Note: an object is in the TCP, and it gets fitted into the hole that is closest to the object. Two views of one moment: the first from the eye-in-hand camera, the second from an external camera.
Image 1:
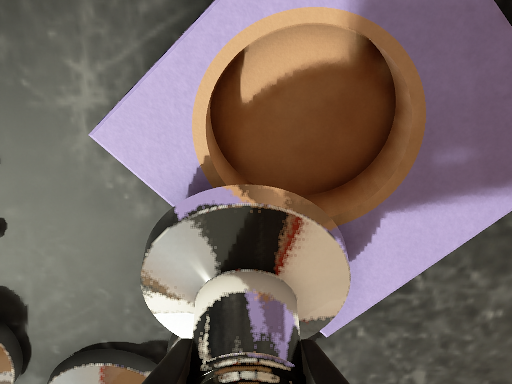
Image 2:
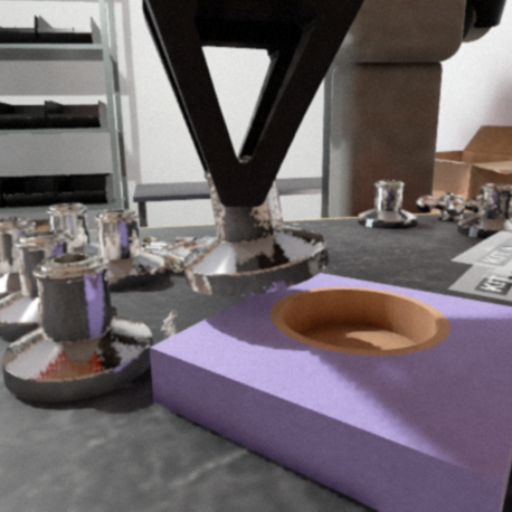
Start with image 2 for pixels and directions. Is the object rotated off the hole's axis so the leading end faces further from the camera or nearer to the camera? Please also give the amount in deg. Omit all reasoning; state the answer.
Further, 3°
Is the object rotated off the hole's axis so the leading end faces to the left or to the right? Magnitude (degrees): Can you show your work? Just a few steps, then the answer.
Leading end at (256, 267)
30 mm back along its center line: (244, 193)
If it were straight, that would be at (255, 192)
The difference has a component of 11.0 px to the left
At about 2.61 px/mm, that's 11.0 / 2.61 = 4.2 mm
Its rear end leans asin(4.2 / 30) = 8° that way, so its leading end points to the right
Answer: Right, 8°
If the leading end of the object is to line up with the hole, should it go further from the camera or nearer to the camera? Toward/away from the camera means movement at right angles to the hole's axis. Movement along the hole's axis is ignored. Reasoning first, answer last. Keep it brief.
Image 2: leading end at (256, 267), hole at (355, 314)
Image 1: leading end at (246, 267), hole at (308, 131)
Let g be the gap along the axis, d the offset away from image 2's camera, and s the offset to the right in image 2
s ≈ -38.3 mm
In image 2 it looks 15.2 mm out along the axis: 0.93 g + 0.37 d + 0.04 s = 15.2
In image 1 it looks -28.3 mm across the axis (right is positive): -0.79 d + 0.62 s = -28.3
Solving: g = 15.7 mm, d = 5.8 mm
Answer: Nearer
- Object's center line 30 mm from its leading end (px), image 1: (245, 359)
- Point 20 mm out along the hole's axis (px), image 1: (317, 158)
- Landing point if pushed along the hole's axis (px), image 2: (257, 305)
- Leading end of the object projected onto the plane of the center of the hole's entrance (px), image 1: (246, 236)
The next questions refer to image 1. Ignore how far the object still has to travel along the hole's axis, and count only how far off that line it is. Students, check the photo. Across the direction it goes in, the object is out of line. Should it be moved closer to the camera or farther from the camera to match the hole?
Closer
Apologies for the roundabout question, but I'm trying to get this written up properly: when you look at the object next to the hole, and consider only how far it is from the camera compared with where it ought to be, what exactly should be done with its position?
Move it closer to the camera
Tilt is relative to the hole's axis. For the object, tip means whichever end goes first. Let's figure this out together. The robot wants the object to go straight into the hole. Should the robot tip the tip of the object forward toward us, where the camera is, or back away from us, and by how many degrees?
Back away from us, 9 degrees.
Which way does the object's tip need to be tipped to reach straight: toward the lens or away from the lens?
Away from the lens, by 9°.
